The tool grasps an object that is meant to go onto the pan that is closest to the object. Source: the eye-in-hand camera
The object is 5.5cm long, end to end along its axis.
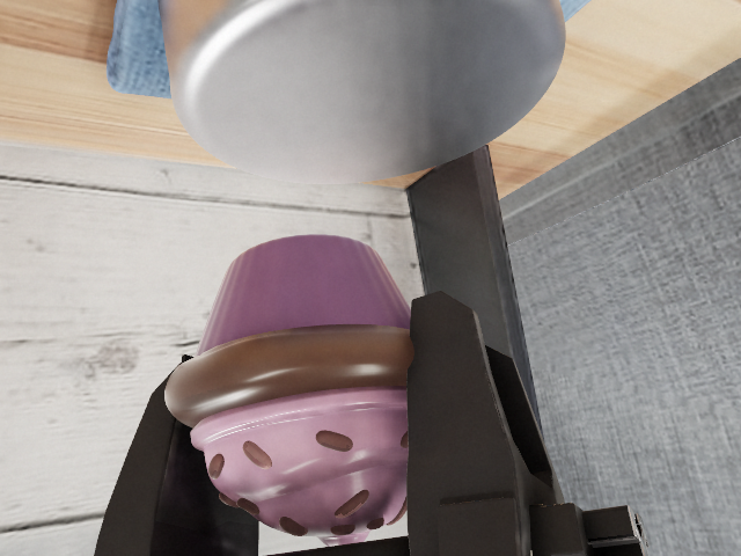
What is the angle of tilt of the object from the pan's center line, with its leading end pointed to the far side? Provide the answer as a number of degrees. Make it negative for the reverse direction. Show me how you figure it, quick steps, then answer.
If it were straight, the object would be seen about 72° from end-on
It's seen about 67° from end-on
Its tail end leans 72 - 67 = 5° to the near side, so its leading end points to the far side
=> 5
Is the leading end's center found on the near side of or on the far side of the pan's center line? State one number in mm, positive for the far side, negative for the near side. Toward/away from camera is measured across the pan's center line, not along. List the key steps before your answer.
Leading end at [304, 263], pan at [375, 109]
Gap along the axis ≈ 38.0 mm
Pushed straight on, it lands at [282, 97]
Its miss has a component of 25.3 px to the near side
Scale that way ≈ 2.4 px/mm
Offset = 25.3 / 2.4 = 10.5 mm
=> -10.5
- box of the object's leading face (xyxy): [226, 229, 379, 290]
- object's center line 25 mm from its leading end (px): [315, 386]
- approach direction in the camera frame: [-0.15, -0.95, 0.27]
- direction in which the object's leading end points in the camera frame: [-0.12, -0.93, 0.36]
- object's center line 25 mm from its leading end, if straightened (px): [320, 387]
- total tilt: 6°
